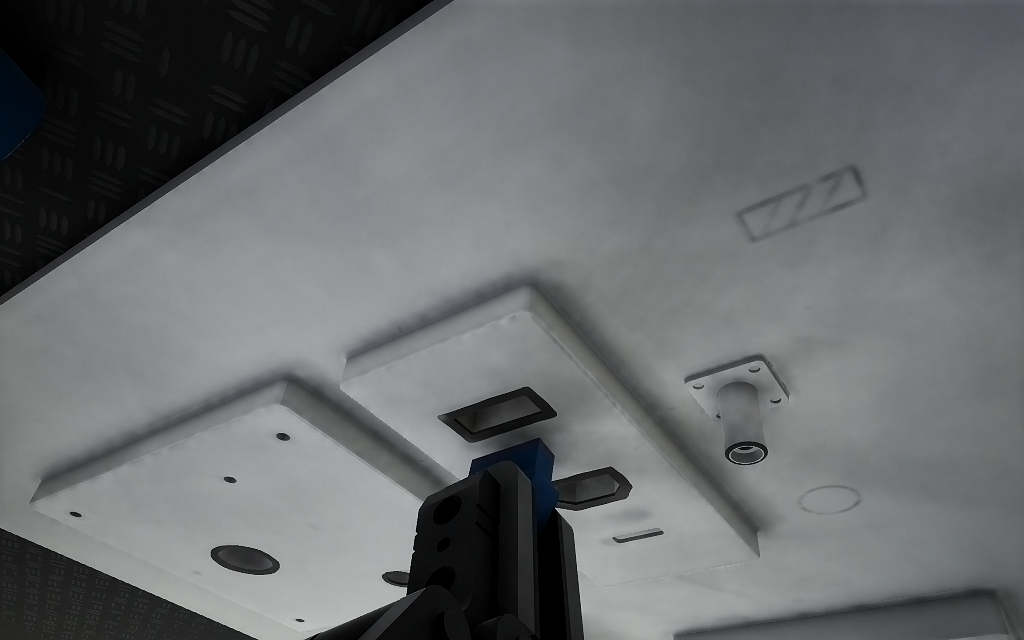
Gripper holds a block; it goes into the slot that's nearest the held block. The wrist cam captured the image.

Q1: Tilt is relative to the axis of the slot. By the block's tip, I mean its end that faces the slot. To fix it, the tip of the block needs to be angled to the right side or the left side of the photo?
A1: It needs to be angled to the left side.
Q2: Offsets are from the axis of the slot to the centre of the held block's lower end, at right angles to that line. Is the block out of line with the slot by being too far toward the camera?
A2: No
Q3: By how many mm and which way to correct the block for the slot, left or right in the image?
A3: 4 mm left
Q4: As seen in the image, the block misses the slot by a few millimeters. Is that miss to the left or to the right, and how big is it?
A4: To the right, 4 mm
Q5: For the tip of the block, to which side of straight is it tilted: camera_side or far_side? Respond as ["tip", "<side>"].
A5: ["tip", "far_side"]
